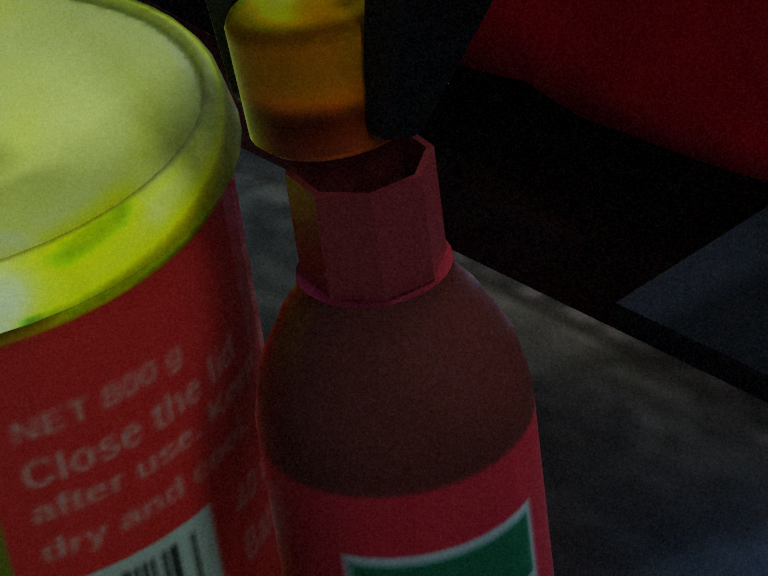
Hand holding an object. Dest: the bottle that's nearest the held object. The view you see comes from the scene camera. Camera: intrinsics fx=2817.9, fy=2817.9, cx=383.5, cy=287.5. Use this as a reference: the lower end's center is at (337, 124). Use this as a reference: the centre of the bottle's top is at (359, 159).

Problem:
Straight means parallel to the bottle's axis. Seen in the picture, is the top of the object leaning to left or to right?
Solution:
left

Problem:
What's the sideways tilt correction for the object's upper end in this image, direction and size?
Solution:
Right, 4°

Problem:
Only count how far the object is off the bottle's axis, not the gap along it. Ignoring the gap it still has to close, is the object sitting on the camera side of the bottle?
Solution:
No

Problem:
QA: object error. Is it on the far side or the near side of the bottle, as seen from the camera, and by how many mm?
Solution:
Far side, 10.8 mm

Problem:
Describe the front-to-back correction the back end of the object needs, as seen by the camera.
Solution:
Leaning toward the camera

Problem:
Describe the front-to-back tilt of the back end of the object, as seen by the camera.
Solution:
Leaning away from the camera

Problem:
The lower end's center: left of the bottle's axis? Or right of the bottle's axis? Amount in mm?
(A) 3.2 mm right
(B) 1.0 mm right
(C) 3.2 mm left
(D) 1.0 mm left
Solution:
C

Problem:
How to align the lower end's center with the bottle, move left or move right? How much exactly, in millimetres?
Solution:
3.2 mm right

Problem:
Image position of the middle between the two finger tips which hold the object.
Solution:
(335, 119)

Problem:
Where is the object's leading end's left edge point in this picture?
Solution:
(253, 141)

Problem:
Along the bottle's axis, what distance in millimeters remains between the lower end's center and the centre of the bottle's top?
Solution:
2.2 mm

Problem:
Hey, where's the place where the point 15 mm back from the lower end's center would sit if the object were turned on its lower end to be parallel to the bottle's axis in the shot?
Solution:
(327, 56)

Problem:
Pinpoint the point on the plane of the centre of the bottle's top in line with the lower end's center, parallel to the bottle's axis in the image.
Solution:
(338, 134)
